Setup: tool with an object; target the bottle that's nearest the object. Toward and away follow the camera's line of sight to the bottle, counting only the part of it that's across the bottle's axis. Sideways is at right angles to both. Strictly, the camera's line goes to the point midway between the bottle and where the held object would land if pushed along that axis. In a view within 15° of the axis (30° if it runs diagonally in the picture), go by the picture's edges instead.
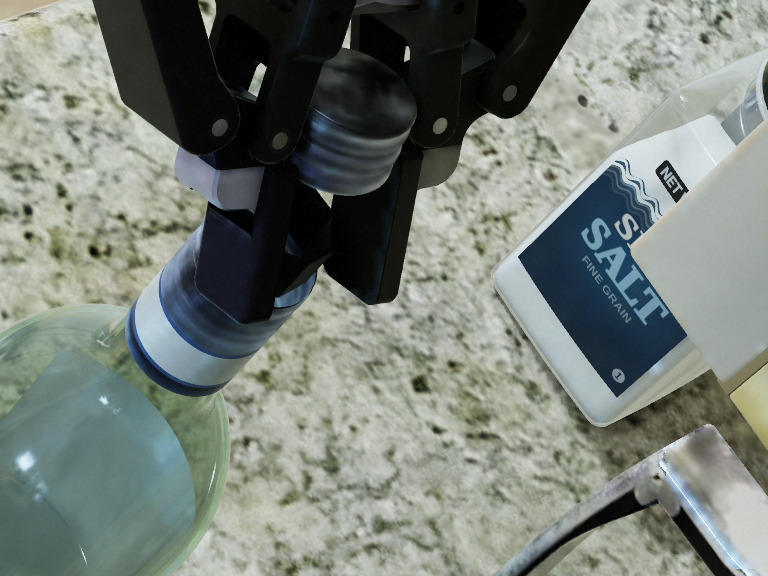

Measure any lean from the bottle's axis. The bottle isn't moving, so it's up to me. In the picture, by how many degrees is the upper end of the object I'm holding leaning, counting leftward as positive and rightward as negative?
14°

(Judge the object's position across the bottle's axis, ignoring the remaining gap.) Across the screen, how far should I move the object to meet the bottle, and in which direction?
4.3 mm to the right

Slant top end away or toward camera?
toward

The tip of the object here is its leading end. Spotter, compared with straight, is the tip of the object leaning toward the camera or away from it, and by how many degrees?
Toward the camera, 8°

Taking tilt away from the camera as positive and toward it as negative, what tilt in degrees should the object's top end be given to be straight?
-8°
